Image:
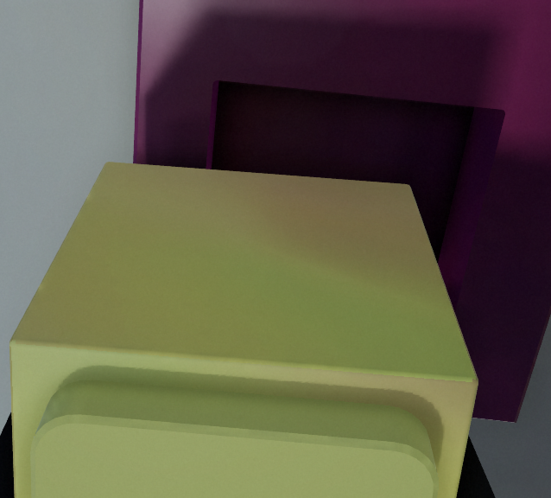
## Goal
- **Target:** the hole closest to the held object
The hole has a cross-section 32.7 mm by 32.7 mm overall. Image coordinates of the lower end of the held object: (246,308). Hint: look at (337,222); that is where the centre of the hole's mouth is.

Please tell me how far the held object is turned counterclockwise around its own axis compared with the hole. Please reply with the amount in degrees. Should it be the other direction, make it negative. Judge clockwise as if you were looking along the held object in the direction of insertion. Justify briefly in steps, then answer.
Across its leading end, its midline runs from (103,296) to (391,320)
Matched to the hole, that would run from (103,292) to (390,324)
So it's rolled about 2° counterclockwise
Answer: 2
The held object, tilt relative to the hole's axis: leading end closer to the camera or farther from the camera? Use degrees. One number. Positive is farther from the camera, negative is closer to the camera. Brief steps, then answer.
If it were straight, the held object would be seen about 34° from end-on
It's seen about 27° from end-on
Its tail end leans 34 - 27 = 7° closer to the camera, so its leading end points farther from the camera
Answer: 7
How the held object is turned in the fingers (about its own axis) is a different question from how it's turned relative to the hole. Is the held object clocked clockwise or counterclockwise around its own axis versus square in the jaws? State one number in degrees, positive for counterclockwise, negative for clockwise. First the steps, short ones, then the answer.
Across its leading end, its midline runs from (103,296) to (391,320)
Square in the fingers, that would run from (104,313) to (392,303)
So it's rolled about 8° clockwise
Answer: -8
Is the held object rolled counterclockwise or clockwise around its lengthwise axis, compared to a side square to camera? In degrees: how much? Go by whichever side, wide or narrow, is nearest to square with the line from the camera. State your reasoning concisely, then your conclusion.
Across its leading end, its midline runs from (103,296) to (391,320)
Square to the camera, that would run from (103,296) to (391,320)
So it's rolled about 0°
Answer: 0°
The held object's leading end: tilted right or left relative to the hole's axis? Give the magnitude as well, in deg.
Left, 1°
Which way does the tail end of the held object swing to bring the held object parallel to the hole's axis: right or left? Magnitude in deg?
Left, 1°
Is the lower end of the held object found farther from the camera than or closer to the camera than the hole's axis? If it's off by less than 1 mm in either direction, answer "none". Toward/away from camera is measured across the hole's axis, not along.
Farther
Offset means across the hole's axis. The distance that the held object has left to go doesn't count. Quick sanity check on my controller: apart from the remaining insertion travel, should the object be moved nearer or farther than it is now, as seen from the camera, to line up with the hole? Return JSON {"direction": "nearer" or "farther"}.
{"direction": "nearer"}
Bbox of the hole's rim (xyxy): [193, 79, 506, 346]
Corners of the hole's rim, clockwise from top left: (213,79), (506,110), (446,346), (193,318)
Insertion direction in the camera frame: [0.09, -0.51, 0.86]
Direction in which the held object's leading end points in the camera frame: [0.07, -0.40, 0.91]
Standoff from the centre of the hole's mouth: 14.8 mm
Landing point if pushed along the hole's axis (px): (252,240)
